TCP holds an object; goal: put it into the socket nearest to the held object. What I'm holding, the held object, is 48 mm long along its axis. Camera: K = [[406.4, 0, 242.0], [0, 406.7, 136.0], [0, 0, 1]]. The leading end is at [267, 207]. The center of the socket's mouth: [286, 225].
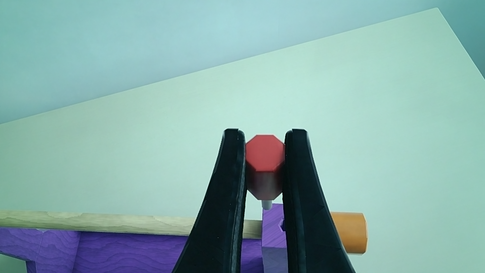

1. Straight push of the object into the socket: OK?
No. Swing the object's top 5° down in the image, pivoting on its leading end. Move the object 9 mm right and 3 mm up in the image. Then guide it straight in.
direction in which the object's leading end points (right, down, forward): [0.07, 0.50, 0.86]
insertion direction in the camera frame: [0.06, 0.43, 0.90]

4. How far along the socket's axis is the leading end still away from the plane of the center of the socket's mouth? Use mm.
Hard to tell when looking along the axis: probably 25 to 47 mm. A look from the side would help.
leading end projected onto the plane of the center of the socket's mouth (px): [267, 231]
